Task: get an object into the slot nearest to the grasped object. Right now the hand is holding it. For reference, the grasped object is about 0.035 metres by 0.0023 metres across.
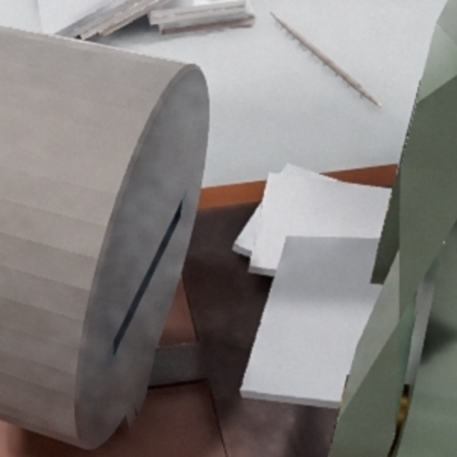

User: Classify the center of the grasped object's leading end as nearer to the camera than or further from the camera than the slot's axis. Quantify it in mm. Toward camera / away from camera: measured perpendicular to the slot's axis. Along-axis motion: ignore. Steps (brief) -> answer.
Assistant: Leading end at [264, 313], slot at [149, 274]
Gap along the axis ≈ 22.6 mm
Pushed straight in, it lands at [149, 280]
Its miss has a component of 1.4 px further from the camera
Scale that way ≈ 1.07 px/mm
Offset = 1.4 / 1.07 = 1.3 mm
=> 1.3 mm further
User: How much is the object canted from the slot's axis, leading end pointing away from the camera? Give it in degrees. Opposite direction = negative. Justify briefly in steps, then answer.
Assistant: If it were straight, the object would be seen about 87° from end-on
It's seen about 78° from end-on
Its tail end leans 87 - 78 = 9° nearer to the camera, so its leading end points further from the camera
=> 9
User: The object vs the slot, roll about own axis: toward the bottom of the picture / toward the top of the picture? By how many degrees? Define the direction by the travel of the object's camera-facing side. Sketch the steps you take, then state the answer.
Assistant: Across its leading end, its midline runs from [241, 392] to [286, 240]
Matched to the slot, that would run from [240, 387] to [287, 246]
So it's rolled about 6° toward the bottom of the picture
=> 6° down
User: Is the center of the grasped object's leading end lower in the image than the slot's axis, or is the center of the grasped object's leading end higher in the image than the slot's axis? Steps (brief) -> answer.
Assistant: Leading end at [264, 313], slot at [149, 274]
Gap along the axis ≈ 22.6 mm
Pushed straight in, it lands at [149, 280]
Its miss has a component of 5.9 px toward the bottom of the picture
Scale that way ≈ 5.51 px/mm
Offset = 5.9 / 5.51 = 1.1 mm
=> Lower
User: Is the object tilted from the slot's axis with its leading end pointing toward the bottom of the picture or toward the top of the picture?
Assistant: Down
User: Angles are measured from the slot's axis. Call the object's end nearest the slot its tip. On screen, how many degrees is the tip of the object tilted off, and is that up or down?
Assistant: 11°, down
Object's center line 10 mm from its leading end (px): [321, 317]
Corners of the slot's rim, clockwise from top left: [182, 198], [180, 216], [113, 357], [113, 341]
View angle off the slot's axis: 78°
